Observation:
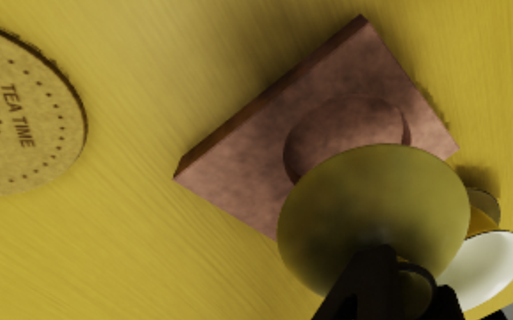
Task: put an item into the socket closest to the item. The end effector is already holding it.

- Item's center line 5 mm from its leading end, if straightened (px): [381, 238]
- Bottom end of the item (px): [377, 228]
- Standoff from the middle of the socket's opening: 77 mm

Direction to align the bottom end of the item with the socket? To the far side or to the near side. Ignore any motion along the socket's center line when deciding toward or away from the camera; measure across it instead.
Far side

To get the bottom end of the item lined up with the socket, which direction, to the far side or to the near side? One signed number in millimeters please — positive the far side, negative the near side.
16

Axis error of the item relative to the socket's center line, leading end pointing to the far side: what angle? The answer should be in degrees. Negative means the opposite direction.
8
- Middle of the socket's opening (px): [350, 152]
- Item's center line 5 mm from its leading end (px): [379, 237]
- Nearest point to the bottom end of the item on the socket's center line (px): [386, 253]
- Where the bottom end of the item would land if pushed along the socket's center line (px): [343, 131]
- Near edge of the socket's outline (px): [331, 97]
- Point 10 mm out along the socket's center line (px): [354, 162]

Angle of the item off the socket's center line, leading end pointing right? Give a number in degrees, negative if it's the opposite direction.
5

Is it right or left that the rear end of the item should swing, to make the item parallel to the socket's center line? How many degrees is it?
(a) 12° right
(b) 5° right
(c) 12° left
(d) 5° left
b
